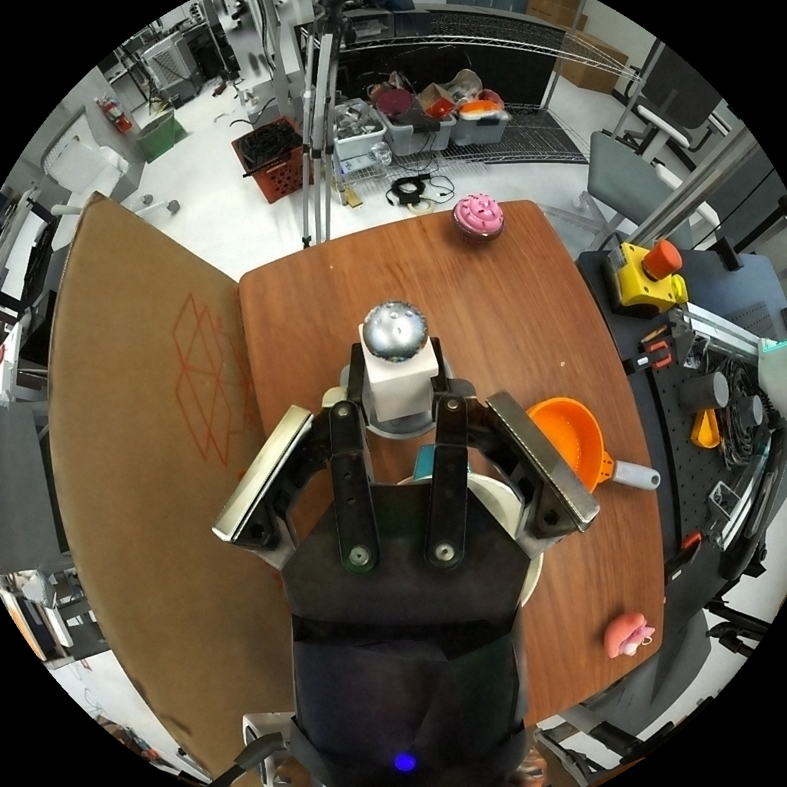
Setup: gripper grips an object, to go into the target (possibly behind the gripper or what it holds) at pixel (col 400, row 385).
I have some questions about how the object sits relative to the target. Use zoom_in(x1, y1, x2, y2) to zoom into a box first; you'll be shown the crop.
zoom_in(300, 300, 540, 540)
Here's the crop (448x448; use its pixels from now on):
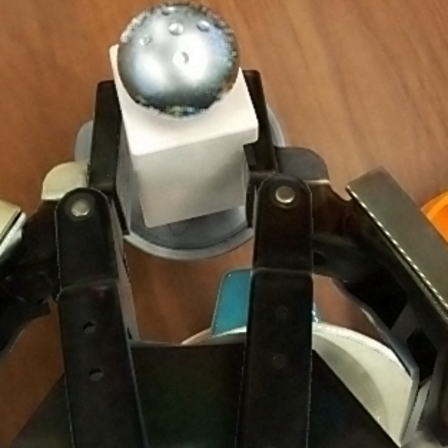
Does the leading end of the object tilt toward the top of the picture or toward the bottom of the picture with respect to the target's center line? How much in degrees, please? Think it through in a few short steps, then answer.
Leading end at x=188, y=165
50 mm back along its center line: x=181, y=95
If it were straight, that would be at x=188, y=125
The difference has a component of 31.0 px toward the top of the picture
At about 4.1 px/mm, that's 31.0 / 4.1 = 7.6 mm
Its upper end leans asin(7.6 / 50) = 9° that way, so its leading end points toward the bottom of the picture
Answer: 9° down
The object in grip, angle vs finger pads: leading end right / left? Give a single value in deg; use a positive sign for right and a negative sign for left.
-1
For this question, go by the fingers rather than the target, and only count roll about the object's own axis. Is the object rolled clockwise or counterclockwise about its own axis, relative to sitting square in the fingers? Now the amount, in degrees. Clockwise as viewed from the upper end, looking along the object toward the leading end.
10° counterclockwise
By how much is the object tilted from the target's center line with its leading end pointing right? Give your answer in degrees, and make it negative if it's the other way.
2
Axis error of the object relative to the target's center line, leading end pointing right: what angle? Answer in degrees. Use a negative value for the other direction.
2
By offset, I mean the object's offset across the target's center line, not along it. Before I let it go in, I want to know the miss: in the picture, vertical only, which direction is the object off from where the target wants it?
Down
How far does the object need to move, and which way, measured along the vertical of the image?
2.7 mm toward the top
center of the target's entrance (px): x=188, y=159
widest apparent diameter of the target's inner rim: 180 px
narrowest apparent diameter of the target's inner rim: 174 px
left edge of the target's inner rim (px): x=97, y=159
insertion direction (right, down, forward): [0.02, 0.17, 0.99]
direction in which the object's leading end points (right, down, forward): [0.06, 0.31, 0.95]
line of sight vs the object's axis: 19°
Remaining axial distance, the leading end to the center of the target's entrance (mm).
Can't tell exactly from nearly end-on: roughly 0 to 12 mm. A side view would help.
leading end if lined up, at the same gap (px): x=188, y=156
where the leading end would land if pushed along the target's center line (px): x=188, y=167
